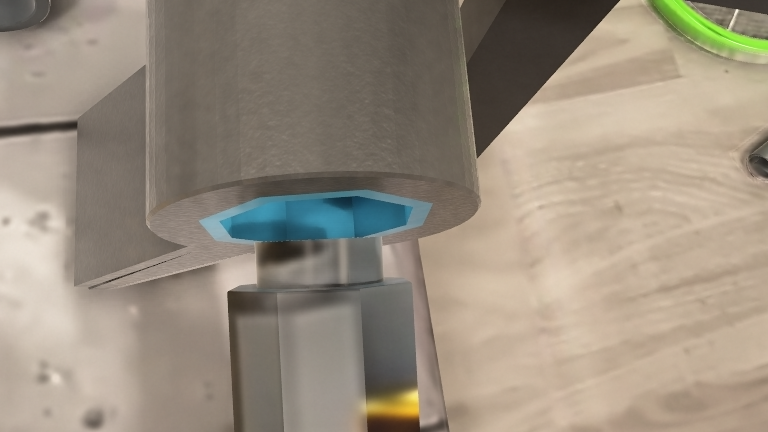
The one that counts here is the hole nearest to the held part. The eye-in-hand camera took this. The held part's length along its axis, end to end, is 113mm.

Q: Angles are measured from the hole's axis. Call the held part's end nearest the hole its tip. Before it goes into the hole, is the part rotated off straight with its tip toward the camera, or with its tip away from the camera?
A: It's rotated with its tip toward the camera.
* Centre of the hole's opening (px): (317,223)
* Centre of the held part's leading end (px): (318,237)
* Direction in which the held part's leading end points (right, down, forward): [-0.05, -1.00, 0.01]
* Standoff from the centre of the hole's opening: 3 mm
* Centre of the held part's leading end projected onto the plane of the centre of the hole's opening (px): (317,223)
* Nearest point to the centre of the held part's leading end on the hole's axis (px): (318,237)
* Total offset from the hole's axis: 0 mm
